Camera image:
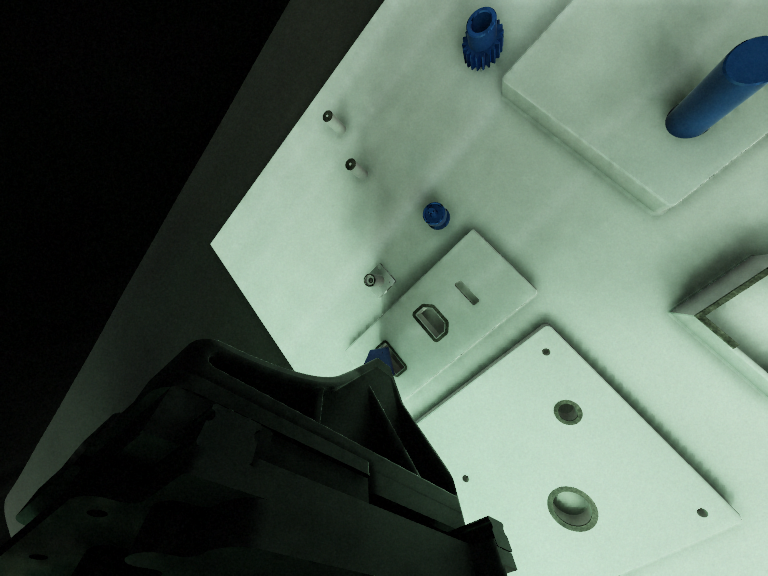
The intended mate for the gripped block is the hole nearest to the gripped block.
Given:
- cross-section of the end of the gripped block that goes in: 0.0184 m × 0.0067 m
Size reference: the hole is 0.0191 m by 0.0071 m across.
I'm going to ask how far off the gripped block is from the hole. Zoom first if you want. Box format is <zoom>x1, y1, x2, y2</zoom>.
<zoom>330, 290, 430, 390</zoom>
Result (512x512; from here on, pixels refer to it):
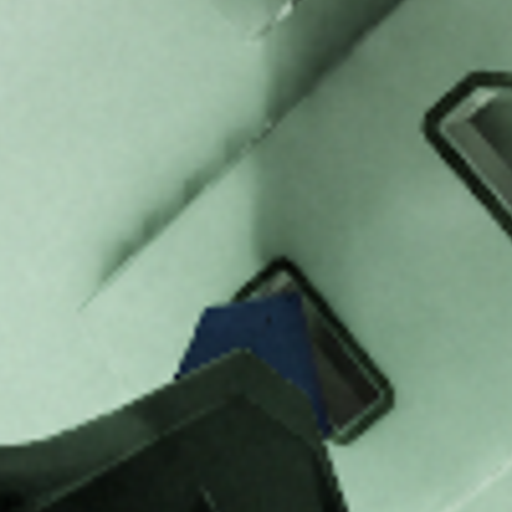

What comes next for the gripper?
Swing the gripped block's back end 2° left and 2° up in the image, pivoting on its leading end. Twist it 30° counterclockwise, as seen from its back end. Shift the gripped block 0.002 m right and 0.002 m up in the image. Then slide it straight in.

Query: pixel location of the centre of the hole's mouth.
(310, 350)

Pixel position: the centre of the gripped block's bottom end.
(291, 364)

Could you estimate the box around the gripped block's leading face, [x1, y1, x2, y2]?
[251, 288, 331, 439]

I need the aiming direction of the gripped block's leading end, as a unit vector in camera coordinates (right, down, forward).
[0.34, -0.04, 0.94]

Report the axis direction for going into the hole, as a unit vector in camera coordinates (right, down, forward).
[0.38, 0.00, 0.92]

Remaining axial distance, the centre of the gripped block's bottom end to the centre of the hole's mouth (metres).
0.001 m

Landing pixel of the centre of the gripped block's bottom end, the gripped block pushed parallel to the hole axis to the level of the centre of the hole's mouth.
(294, 362)
